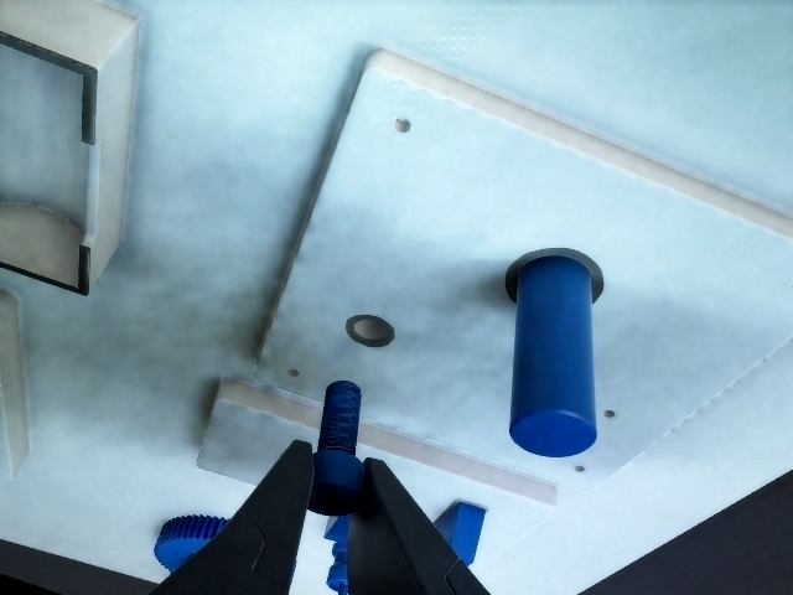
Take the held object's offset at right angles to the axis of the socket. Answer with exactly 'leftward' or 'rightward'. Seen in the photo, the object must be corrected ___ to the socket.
rightward
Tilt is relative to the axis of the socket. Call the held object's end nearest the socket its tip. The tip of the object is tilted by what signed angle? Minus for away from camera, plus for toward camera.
-5°
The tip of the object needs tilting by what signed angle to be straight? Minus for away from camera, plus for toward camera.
+5°
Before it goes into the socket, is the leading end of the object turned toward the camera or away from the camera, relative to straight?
away
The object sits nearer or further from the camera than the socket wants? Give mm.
Nearer, 4 mm.
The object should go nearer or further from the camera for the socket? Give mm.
Further, 4 mm.
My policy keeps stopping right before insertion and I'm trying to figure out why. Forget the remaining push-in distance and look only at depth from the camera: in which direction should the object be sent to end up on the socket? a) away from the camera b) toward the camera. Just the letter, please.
a
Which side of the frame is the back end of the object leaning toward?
Right
